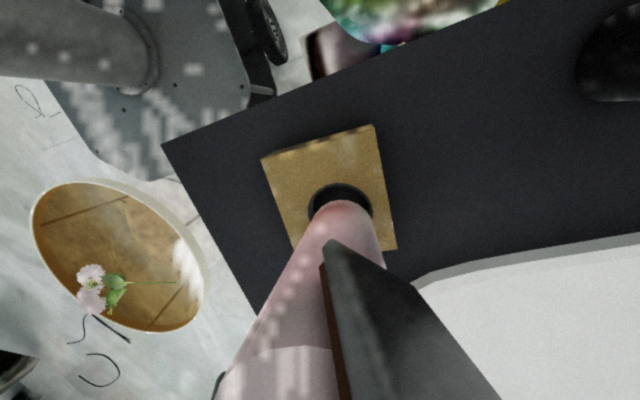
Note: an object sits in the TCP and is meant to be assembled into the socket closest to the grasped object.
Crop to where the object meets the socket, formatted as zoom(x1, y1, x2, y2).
zoom(170, 20, 550, 400)
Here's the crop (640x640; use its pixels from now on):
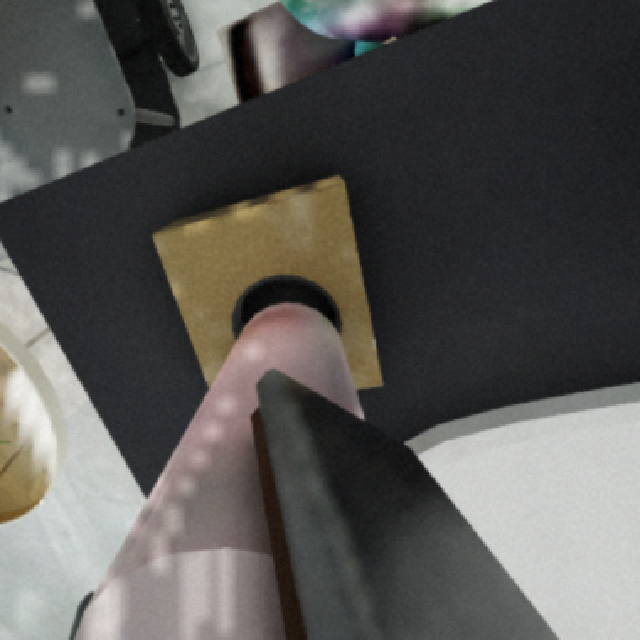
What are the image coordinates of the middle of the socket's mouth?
(285, 326)
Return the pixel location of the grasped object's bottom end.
(289, 353)
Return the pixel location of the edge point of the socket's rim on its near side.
(292, 278)
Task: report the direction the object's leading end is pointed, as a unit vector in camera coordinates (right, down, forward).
[0.13, -0.20, 0.97]
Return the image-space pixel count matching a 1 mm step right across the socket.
2.5
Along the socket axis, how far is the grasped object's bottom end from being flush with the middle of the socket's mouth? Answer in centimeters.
0.9 cm
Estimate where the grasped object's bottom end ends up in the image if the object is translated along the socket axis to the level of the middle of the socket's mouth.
(290, 342)
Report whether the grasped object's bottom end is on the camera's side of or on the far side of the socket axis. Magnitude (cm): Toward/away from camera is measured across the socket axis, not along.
0.7 cm to the far side
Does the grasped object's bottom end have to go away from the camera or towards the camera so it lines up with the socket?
Towards
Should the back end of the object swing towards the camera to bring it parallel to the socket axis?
No
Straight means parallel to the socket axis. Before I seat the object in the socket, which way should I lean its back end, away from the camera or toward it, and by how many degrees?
Away from the camera, by 11 degrees.
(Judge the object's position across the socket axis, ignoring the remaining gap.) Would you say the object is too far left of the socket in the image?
No
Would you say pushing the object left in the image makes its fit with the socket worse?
No
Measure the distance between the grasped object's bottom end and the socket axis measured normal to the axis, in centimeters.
0.7
